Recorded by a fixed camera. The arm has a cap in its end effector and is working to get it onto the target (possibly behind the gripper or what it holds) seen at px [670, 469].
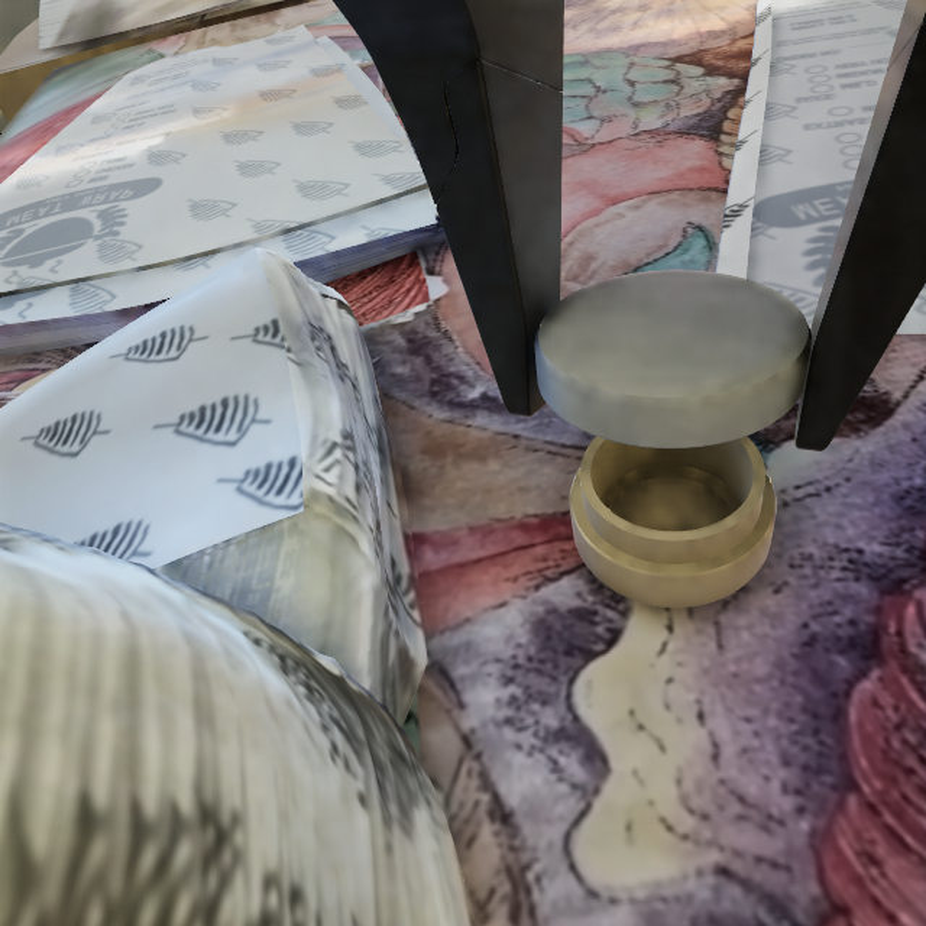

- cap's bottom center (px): x=665, y=372
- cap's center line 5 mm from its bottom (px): x=666, y=343
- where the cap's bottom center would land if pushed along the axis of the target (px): x=663, y=495
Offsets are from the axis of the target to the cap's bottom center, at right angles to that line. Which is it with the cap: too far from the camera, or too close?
Too close to the camera, 6.6 mm.
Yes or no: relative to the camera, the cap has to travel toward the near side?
No
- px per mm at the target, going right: 5.5
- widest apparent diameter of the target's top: 186 px
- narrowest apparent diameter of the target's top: 132 px
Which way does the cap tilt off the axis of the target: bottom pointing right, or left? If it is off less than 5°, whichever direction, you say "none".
none
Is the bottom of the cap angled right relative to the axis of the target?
no
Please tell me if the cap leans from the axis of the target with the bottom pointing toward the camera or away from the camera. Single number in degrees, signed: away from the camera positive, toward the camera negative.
-8
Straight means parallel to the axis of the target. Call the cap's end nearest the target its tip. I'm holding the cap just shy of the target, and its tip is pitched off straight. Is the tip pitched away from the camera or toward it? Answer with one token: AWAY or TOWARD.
TOWARD
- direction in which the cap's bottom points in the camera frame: [0.13, 0.78, 0.62]
